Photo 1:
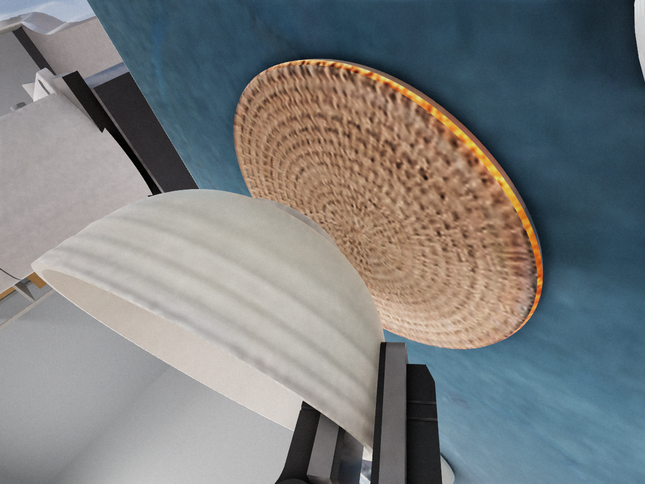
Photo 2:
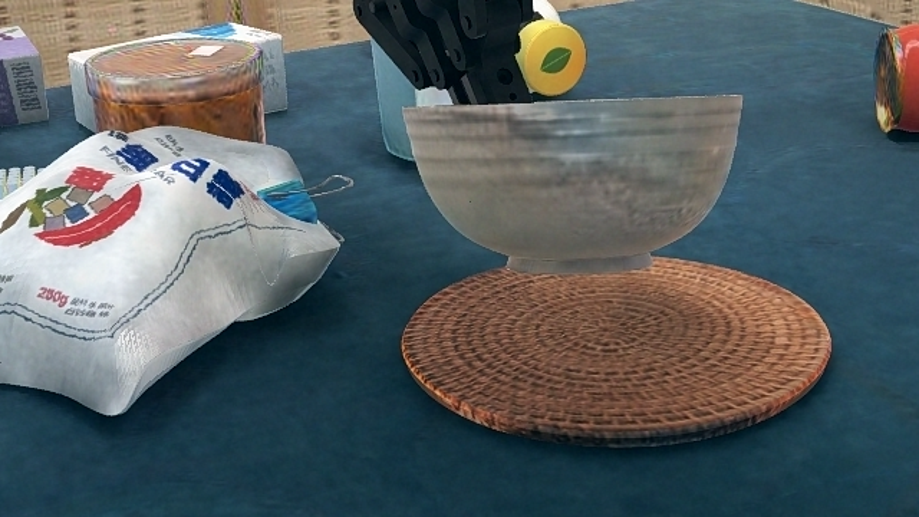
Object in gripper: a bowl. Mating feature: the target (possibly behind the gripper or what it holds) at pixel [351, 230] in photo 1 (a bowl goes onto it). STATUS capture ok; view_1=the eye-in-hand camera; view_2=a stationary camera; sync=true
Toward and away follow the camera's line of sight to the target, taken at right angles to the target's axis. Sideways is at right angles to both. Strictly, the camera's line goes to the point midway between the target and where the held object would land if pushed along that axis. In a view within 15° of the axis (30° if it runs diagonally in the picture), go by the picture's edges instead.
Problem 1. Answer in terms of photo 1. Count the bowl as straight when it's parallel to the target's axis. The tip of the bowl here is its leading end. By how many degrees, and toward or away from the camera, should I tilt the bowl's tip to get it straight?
5 degrees, toward the camera.
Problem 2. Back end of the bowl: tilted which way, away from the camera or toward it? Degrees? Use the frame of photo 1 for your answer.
Toward the camera, 5°
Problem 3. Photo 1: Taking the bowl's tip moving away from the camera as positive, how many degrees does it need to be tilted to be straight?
-5°
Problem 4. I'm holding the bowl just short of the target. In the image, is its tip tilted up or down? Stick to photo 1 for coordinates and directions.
Up
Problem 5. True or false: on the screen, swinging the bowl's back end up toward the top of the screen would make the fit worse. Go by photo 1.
False
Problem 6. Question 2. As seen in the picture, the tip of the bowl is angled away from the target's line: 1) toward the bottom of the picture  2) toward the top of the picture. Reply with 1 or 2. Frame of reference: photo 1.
2
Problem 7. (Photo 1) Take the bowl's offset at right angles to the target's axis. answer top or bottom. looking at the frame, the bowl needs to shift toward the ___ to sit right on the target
bottom
